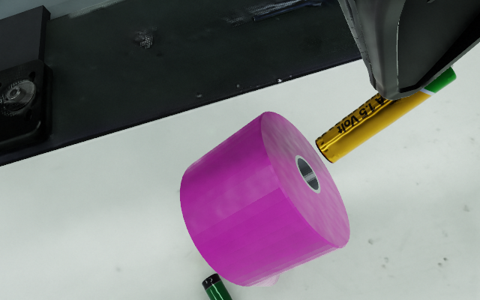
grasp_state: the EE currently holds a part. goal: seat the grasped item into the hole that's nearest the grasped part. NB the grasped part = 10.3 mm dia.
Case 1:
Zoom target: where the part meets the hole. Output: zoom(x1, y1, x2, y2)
zoom(230, 40, 440, 250)
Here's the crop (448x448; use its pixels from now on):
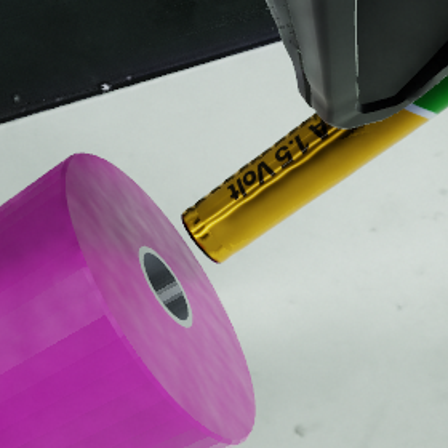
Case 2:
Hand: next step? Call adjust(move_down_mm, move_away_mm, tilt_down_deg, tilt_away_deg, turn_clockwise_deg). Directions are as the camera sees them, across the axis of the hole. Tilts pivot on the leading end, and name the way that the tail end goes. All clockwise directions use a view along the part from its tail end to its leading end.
adjust(3.7, -2.0, 5, 0, 0)
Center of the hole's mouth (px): (166, 285)
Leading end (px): (200, 239)
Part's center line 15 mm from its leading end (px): (280, 181)
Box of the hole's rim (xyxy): [143, 252, 188, 320]
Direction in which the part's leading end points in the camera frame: [-0.70, 0.58, 0.42]
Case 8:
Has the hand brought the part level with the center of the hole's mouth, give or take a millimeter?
No
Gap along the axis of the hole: 8.2 mm
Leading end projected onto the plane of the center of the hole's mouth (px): (157, 264)
